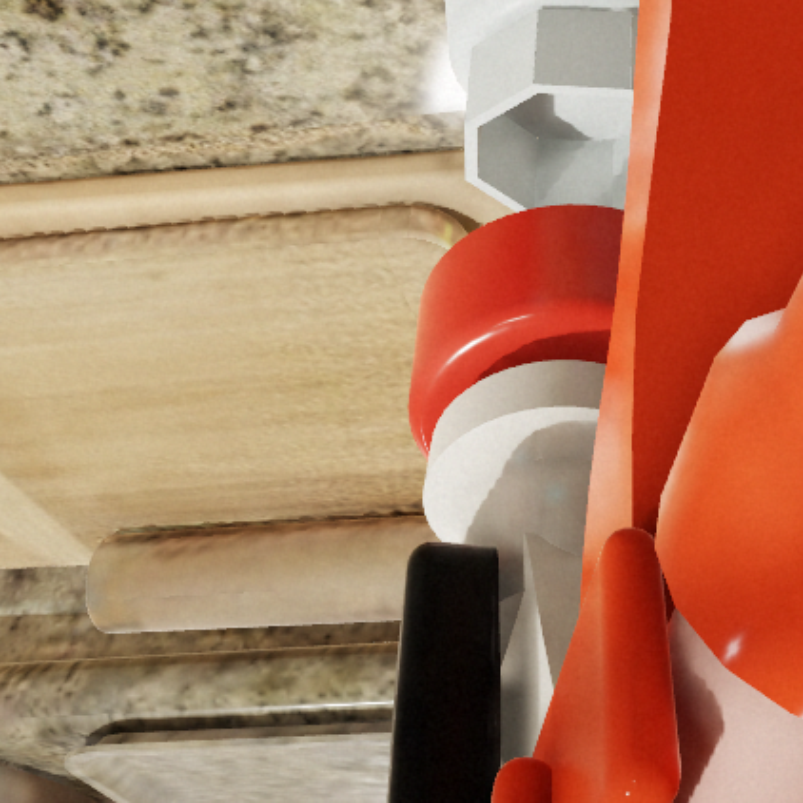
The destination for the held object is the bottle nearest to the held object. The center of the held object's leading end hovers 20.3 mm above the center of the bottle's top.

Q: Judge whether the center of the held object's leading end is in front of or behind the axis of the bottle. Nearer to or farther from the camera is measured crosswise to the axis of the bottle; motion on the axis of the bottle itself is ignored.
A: behind
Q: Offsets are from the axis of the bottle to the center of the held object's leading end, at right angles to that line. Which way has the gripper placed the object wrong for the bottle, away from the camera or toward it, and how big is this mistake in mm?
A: Away from the camera, 2.0 mm.
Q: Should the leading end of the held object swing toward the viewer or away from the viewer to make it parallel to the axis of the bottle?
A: toward
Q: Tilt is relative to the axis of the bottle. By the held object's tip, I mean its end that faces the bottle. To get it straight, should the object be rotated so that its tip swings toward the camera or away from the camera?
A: Toward the camera
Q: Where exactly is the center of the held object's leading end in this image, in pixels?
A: (573, 321)
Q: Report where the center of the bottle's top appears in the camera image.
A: (577, 158)
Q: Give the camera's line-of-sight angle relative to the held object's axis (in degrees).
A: 45.3°
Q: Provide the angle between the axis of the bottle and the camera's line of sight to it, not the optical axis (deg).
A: 53.1°
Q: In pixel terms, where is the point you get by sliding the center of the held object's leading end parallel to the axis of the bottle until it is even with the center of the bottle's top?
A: (579, 168)
